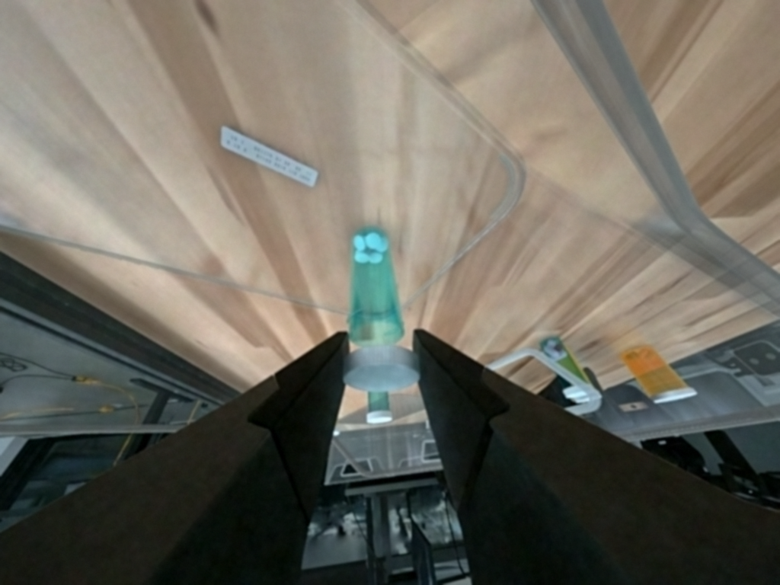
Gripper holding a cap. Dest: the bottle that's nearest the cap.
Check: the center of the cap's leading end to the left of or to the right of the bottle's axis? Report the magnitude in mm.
1 mm right
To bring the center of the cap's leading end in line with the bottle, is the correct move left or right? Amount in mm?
1 mm left
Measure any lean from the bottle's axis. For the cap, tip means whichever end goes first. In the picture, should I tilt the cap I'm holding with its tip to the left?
Yes
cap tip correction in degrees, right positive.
-3.3
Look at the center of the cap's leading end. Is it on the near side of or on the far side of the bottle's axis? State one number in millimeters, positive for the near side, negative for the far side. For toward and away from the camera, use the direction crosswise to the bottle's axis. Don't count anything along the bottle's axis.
5
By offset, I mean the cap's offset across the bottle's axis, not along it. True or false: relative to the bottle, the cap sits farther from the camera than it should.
False
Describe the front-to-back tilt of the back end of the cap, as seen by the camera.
Leaning toward the camera
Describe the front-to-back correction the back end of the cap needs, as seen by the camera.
Leaning away from the camera
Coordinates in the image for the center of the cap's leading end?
[381, 361]
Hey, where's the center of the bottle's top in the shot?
[377, 336]
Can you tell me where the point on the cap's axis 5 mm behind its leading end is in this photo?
[381, 375]
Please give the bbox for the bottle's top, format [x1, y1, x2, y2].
[349, 321, 404, 348]
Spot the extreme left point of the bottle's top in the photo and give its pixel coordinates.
[348, 338]
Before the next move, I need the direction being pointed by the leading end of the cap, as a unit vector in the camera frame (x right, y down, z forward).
[-0.04, -0.76, 0.65]
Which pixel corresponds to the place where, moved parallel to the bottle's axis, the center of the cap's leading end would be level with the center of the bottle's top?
[378, 329]
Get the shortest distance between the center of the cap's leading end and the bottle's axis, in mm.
5
